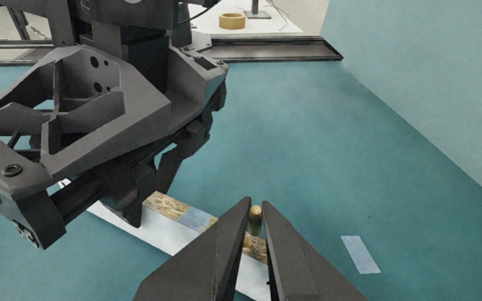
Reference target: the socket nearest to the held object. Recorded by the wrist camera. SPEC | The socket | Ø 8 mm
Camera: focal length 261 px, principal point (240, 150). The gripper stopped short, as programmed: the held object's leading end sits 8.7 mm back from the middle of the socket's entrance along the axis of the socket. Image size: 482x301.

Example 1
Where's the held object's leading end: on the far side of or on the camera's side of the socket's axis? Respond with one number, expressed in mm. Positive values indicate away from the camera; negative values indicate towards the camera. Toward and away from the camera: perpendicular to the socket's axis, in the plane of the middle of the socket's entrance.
2.0
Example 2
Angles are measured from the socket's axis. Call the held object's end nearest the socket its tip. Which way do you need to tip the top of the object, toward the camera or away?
away
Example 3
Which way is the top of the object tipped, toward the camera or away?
toward
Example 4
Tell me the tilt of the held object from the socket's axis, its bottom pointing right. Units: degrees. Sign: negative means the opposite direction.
1
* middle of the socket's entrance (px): (245, 242)
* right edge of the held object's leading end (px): (260, 232)
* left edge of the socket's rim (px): (238, 241)
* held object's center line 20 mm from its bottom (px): (255, 214)
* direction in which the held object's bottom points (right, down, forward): [0.00, 0.73, 0.69]
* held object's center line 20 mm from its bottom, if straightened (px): (256, 211)
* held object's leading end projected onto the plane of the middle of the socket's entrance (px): (253, 240)
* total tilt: 6°
